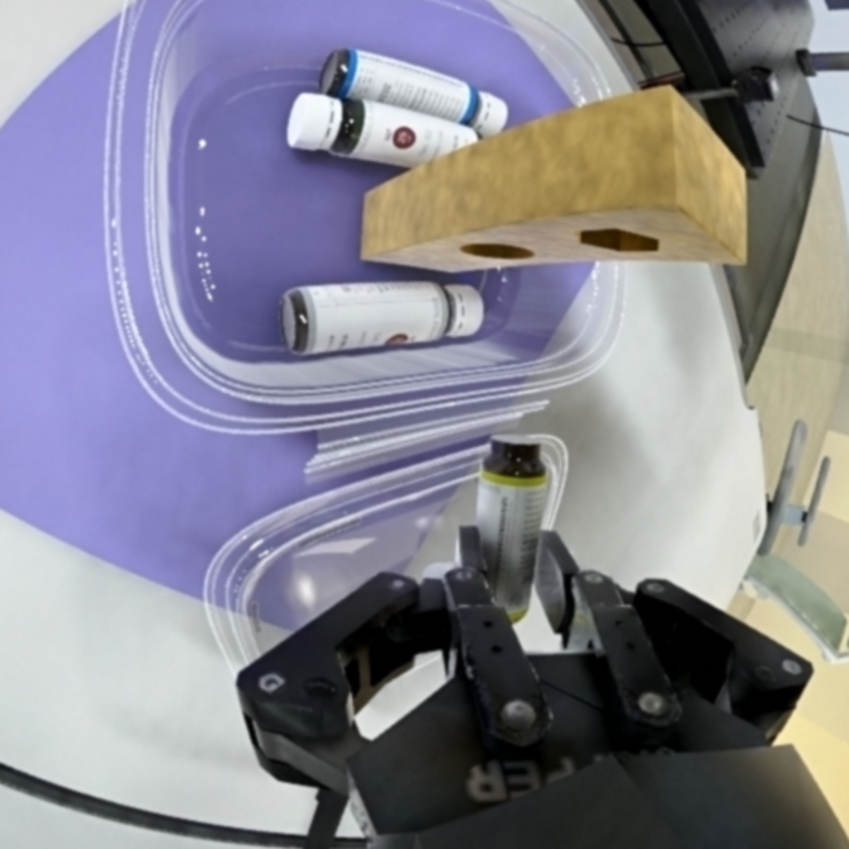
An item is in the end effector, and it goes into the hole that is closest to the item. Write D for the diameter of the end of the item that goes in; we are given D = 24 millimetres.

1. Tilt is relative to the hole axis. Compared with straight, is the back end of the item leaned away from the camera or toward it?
Toward the camera

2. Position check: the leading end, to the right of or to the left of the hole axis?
Right

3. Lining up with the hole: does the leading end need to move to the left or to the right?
Left

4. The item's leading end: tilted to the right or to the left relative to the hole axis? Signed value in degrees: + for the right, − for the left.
-1

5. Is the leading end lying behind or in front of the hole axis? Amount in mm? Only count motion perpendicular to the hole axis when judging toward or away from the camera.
Can't tell exactly from this view: probably between 2.0 mm in front and 9.0 mm behind. I'd look again from closer, or from another side.

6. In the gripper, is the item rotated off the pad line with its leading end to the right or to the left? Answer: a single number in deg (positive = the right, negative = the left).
0

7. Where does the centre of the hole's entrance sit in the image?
[497, 251]

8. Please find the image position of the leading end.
[516, 439]

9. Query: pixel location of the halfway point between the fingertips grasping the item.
[503, 551]

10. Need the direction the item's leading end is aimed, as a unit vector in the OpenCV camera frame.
[0.04, -0.95, -0.30]

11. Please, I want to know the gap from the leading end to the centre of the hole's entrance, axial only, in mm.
63.8 mm

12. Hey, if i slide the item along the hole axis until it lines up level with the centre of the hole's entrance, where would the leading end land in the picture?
[531, 257]

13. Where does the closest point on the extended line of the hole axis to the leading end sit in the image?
[484, 438]
